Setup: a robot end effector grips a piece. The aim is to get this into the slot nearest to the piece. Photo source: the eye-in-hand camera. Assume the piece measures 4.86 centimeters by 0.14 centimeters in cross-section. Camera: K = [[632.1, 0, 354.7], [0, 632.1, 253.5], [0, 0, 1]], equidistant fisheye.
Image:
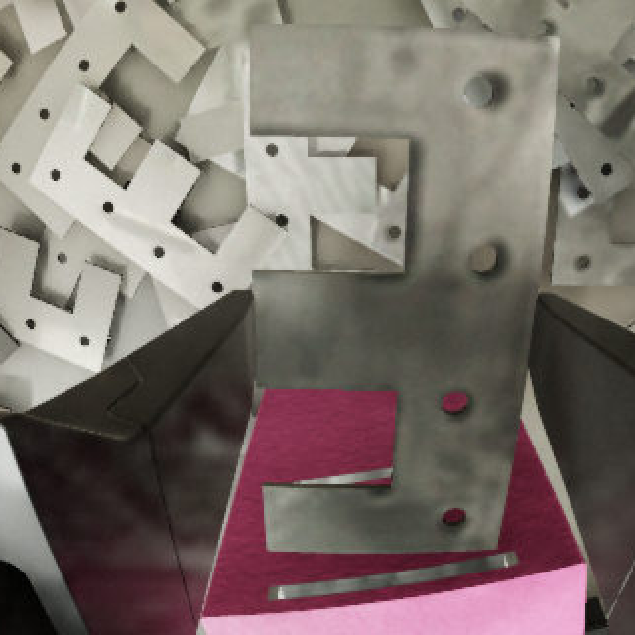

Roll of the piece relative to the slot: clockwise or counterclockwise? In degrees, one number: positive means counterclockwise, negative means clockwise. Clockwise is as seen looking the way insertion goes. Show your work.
Across its leading end, its midline runs from [267, 548] to [495, 547]
Matched to the slot, that would run from [267, 547] to [495, 548]
So it's rolled about 1° counterclockwise
Answer: 1
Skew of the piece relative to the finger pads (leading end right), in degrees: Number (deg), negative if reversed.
0
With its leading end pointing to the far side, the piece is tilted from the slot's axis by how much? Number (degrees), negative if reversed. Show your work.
If it were straight, the piece would be seen about 48° from end-on
It's seen about 46° from end-on
Its back end leans 48 - 46 = 2° to the near side, so its leading end points to the far side
Answer: 2
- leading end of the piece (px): [382, 550]
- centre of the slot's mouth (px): [391, 579]
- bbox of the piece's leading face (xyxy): [267, 545, 496, 550]
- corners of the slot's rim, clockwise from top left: [279, 586], [504, 553], [507, 565], [277, 599]
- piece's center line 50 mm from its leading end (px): [395, 338]
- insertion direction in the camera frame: [0.19, 0.95, 0.26]
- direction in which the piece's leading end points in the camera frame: [-0.02, 0.96, 0.29]
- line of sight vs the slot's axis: 45 degrees
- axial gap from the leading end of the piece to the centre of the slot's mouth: 10.6 mm
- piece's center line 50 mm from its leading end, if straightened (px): [335, 339]
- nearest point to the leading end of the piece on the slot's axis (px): [383, 546]
